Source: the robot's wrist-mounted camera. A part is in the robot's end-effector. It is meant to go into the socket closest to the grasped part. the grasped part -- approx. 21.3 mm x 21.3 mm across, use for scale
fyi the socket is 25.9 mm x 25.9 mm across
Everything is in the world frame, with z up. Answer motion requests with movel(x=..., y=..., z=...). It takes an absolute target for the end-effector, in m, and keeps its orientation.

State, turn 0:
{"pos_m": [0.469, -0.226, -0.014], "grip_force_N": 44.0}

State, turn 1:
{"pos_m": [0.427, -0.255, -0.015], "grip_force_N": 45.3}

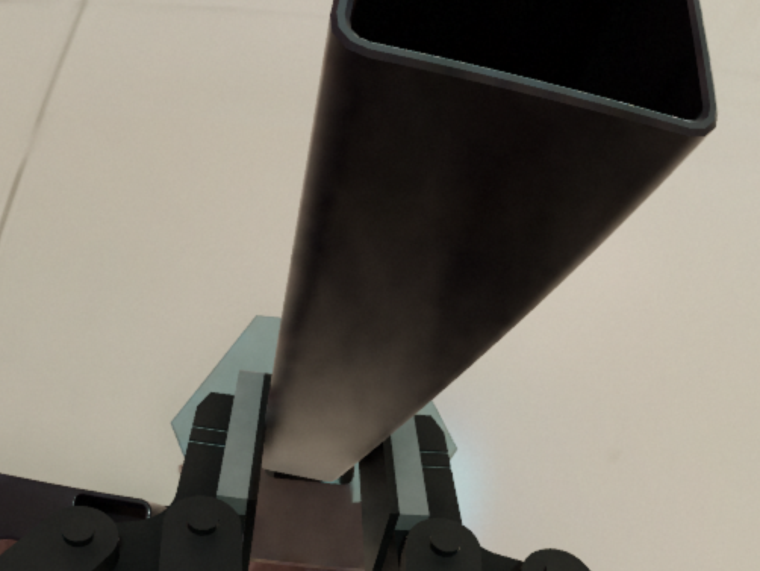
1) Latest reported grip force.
45.3 N
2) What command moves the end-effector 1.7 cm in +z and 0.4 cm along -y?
movel(x=0.427, y=-0.259, z=0.002)
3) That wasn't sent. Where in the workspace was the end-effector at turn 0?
[0.469, -0.226, -0.014]
